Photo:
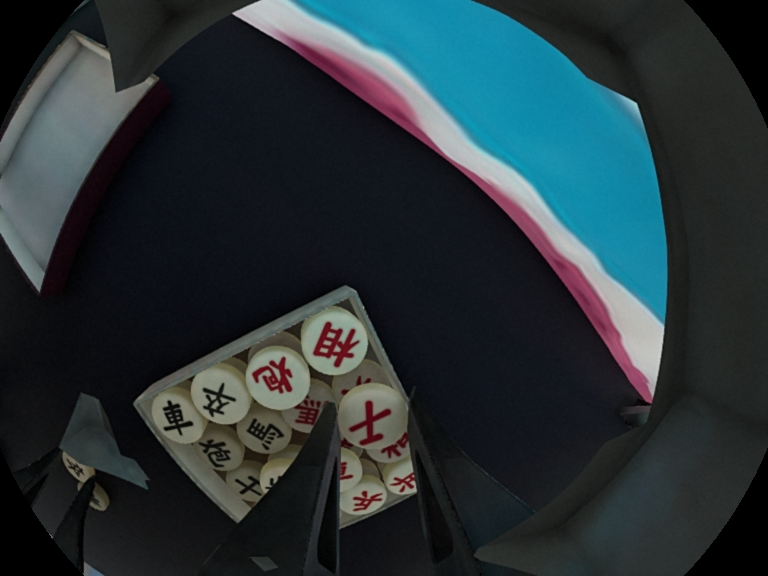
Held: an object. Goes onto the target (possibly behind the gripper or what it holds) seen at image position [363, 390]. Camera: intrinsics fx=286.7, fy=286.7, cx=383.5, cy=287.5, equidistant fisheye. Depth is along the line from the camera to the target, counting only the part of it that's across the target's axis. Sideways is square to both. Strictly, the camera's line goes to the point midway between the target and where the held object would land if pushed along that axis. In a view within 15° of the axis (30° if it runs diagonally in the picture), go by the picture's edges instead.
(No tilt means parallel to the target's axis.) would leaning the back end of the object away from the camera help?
yes

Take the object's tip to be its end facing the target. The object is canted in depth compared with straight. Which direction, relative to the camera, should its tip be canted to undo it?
Toward the camera

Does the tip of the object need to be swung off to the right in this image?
No.
